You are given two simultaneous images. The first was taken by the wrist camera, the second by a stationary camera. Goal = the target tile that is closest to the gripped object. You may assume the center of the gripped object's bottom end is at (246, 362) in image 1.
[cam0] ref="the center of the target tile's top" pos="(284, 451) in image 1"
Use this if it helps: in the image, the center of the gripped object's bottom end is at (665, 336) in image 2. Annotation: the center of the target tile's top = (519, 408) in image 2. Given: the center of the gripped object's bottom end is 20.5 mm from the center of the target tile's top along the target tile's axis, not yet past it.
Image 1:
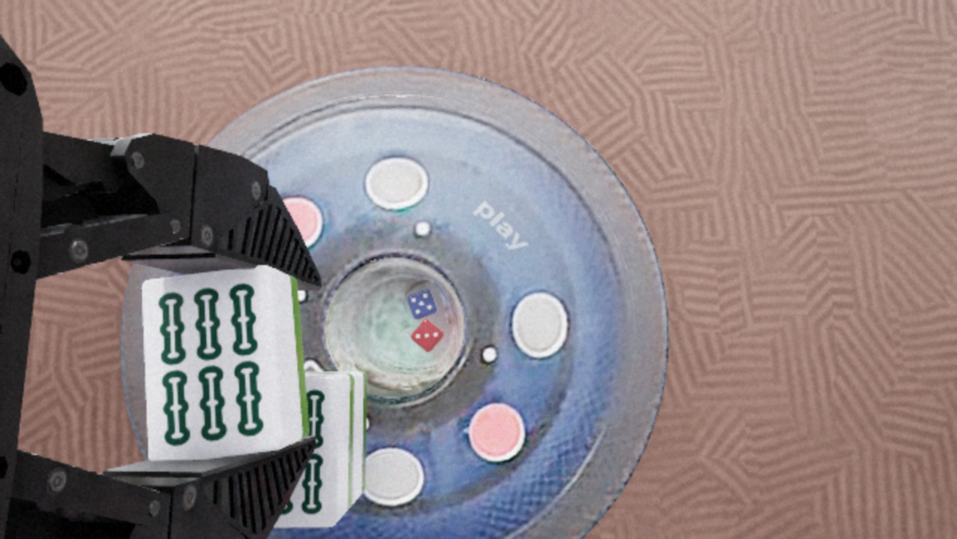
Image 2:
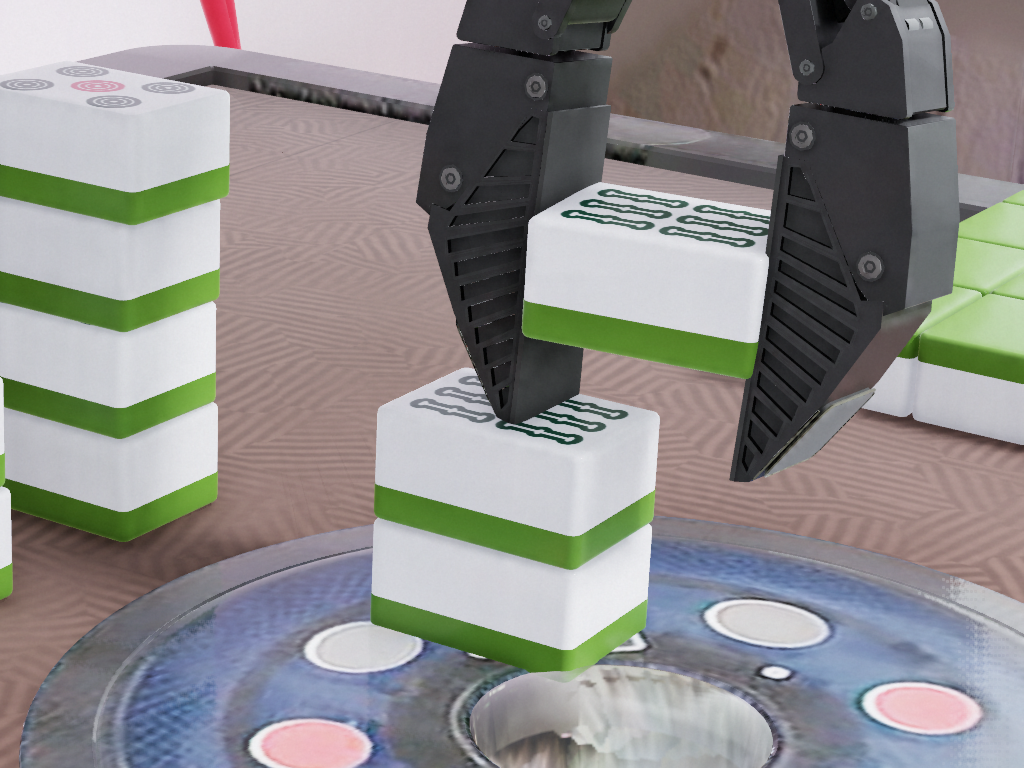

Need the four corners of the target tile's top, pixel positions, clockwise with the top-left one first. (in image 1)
(234, 376), (339, 375), (335, 529), (227, 529)

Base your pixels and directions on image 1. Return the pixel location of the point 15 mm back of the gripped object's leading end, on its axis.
(225, 362)

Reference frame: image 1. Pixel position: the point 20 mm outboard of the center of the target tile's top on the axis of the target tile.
(262, 462)

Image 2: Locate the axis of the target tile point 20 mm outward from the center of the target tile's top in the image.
(524, 317)

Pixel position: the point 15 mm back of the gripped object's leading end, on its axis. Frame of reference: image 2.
(670, 265)

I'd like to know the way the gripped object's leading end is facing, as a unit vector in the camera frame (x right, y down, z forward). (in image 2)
[-0.05, 0.94, 0.33]

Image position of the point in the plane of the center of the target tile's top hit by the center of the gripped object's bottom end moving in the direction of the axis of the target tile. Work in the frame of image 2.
(658, 431)

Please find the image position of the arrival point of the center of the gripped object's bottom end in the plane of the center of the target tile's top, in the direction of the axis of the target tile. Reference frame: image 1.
(270, 361)

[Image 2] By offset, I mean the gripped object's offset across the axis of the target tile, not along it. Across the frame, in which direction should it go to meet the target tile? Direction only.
left

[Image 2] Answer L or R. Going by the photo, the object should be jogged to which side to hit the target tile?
L

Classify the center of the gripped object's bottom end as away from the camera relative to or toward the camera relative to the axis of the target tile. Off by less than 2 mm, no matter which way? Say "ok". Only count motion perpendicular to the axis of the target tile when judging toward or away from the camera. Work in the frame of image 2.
toward

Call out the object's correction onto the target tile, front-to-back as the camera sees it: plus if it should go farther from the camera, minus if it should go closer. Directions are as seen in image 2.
+8.9 mm

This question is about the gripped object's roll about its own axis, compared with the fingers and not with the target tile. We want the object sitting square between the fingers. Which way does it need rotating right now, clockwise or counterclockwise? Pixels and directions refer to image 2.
It needs rotating clockwise, by 7°.

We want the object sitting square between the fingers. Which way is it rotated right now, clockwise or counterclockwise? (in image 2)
Right now it's rotated counterclockwise, by 7°.

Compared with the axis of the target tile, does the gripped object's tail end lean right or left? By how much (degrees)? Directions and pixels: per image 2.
0°

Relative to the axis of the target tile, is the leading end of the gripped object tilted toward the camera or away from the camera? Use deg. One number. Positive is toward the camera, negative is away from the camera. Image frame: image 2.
-1

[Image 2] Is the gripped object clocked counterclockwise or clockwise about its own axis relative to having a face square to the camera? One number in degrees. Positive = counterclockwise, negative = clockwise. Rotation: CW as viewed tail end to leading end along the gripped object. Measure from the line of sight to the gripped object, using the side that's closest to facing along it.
-20

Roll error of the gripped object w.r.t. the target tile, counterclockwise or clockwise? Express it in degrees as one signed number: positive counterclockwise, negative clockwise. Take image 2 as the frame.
7

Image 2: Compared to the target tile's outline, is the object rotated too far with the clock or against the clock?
against
